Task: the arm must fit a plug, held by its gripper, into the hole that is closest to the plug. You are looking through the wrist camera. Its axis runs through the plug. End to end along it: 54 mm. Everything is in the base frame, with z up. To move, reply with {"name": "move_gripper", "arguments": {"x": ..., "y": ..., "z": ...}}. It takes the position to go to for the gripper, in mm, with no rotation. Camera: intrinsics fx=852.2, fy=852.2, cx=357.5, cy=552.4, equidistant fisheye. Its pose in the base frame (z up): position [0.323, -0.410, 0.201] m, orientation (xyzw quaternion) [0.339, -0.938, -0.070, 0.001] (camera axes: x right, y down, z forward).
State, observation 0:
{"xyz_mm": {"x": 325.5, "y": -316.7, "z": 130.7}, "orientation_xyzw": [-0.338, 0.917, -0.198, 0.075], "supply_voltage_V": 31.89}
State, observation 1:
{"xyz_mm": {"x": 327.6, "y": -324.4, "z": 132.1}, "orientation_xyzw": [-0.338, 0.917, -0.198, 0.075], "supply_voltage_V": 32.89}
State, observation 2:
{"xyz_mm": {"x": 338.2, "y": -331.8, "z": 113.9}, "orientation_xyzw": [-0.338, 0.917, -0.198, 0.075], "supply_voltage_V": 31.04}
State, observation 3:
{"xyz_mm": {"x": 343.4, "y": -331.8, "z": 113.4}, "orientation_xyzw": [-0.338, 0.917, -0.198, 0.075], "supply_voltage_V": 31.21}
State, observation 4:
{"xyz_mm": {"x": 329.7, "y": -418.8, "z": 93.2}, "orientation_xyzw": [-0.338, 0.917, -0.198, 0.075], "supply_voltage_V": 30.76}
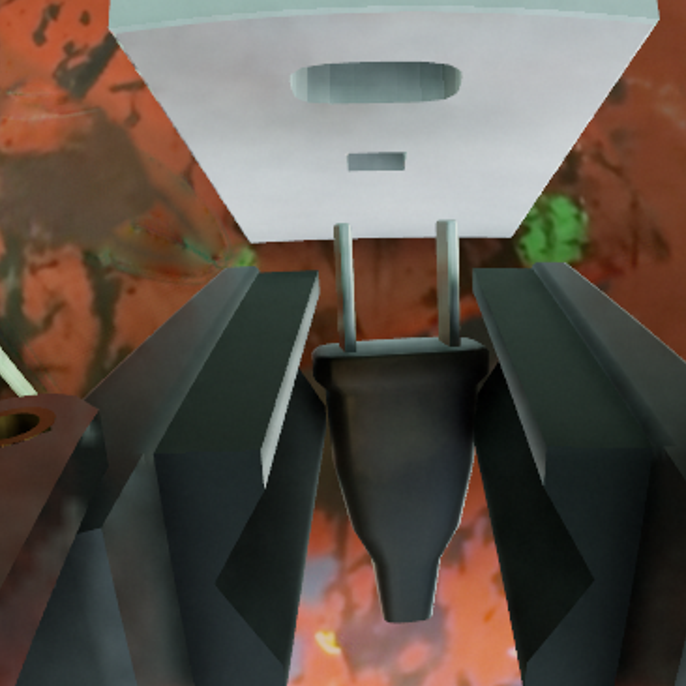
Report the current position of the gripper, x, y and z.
{"x": 329.7, "y": -418.8, "z": 93.2}
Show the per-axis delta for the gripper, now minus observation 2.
{"x": -8.5, "y": -87.0, "z": -20.7}
